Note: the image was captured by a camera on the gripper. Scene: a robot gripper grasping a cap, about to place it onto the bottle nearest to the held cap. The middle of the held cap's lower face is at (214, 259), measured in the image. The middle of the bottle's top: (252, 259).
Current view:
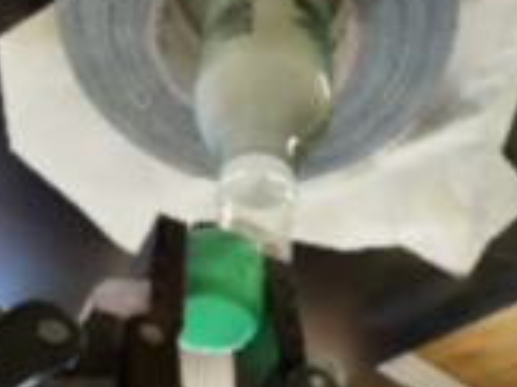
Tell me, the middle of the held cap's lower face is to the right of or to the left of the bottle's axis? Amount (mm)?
Left, 9.9 mm
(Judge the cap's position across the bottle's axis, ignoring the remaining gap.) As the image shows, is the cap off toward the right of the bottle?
No
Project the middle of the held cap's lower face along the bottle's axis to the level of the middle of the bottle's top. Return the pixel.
(216, 246)
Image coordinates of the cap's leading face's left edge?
(166, 255)
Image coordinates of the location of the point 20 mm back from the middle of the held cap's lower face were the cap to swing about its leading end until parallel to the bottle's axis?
(208, 323)
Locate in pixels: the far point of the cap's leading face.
(213, 288)
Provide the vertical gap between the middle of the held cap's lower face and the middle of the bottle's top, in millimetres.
4.5 mm
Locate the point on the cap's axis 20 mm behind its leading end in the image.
(207, 323)
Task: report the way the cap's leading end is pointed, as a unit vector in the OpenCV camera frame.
[0.07, -0.77, 0.64]
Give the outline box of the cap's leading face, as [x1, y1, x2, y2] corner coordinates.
[166, 226, 263, 288]
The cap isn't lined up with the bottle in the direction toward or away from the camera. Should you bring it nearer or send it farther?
Farther
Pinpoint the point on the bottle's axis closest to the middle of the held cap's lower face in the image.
(251, 272)
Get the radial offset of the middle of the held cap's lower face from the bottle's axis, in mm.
10.7 mm
